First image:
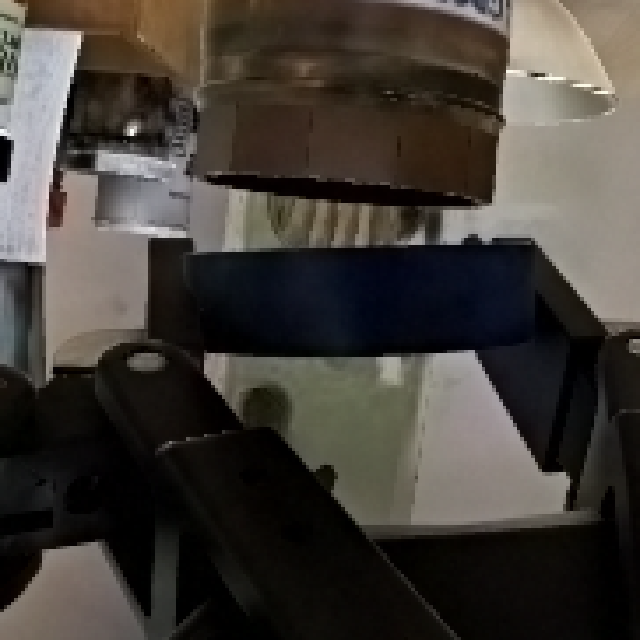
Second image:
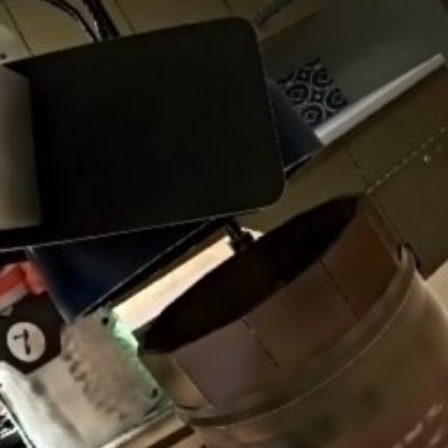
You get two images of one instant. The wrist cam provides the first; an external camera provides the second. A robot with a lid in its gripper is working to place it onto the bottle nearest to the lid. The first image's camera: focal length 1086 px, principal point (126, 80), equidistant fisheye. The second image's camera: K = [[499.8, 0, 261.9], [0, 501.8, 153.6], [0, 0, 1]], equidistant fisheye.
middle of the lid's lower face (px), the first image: (358, 250)
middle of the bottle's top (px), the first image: (341, 194)
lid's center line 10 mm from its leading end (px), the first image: (360, 320)
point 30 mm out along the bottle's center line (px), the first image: (317, 395)
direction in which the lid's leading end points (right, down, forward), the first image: [0.00, -0.98, 0.18]
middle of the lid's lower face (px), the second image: (198, 238)
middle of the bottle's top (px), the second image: (247, 267)
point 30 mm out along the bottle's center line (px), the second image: (145, 109)
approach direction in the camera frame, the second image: [0.54, 0.84, 0.02]
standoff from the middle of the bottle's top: 8.0 mm
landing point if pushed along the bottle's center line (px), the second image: (225, 278)
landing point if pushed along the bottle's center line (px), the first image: (364, 195)

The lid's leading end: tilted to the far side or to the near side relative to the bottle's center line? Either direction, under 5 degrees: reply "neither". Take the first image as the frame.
neither

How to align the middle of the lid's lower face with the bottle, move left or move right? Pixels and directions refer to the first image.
left

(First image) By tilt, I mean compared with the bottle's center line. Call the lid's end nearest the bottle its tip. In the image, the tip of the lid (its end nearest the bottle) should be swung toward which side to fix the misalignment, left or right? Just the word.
right

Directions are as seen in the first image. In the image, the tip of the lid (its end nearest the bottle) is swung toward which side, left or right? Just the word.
left

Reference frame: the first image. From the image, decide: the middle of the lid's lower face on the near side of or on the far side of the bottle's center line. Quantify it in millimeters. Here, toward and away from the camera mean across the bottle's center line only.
near side, 3.6 mm

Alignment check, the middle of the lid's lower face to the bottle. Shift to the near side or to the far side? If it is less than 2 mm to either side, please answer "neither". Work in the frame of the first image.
far side
